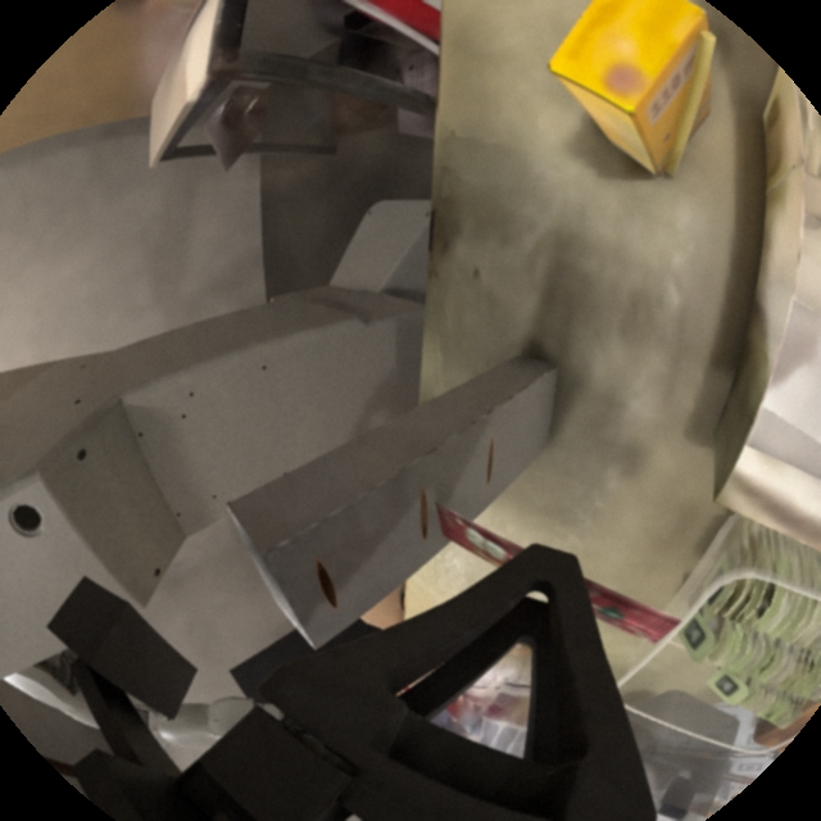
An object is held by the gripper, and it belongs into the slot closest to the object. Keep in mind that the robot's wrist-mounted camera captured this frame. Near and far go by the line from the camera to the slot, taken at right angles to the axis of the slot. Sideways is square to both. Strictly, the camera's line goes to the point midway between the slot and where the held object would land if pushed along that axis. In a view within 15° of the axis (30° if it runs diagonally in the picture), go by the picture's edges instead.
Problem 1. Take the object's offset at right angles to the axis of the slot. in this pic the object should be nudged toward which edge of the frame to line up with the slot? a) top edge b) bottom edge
b
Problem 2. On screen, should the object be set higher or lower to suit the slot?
lower
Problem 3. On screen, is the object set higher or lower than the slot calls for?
higher
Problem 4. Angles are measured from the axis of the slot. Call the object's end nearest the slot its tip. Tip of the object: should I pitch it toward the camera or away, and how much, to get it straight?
Away, 2°
